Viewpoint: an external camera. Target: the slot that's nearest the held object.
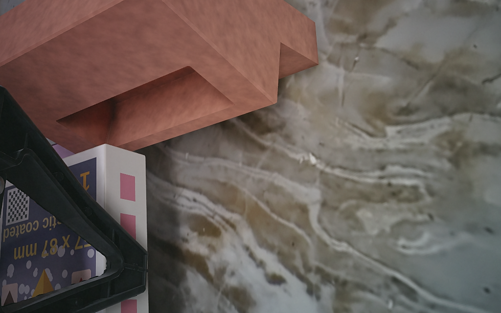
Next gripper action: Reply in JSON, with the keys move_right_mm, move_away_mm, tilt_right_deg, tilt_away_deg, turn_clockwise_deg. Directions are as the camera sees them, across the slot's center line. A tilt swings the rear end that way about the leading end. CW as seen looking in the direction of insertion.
{"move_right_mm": 20.6, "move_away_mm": -28.0, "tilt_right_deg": -12, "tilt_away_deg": -8, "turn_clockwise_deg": -1}
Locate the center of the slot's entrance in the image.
(141, 113)
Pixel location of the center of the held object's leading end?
(69, 168)
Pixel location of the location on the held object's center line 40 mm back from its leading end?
(67, 275)
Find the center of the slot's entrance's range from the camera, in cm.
20.7 cm
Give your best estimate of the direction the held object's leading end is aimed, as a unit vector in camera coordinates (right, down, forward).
[-0.08, -0.95, 0.30]
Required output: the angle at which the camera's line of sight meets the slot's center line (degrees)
57.9 deg
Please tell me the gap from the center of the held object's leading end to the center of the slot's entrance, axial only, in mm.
13.5 mm
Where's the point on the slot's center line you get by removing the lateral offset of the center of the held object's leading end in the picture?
(135, 145)
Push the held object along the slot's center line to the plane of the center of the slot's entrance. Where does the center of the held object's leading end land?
(77, 137)
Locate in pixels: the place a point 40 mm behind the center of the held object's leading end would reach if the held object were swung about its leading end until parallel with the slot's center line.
(43, 270)
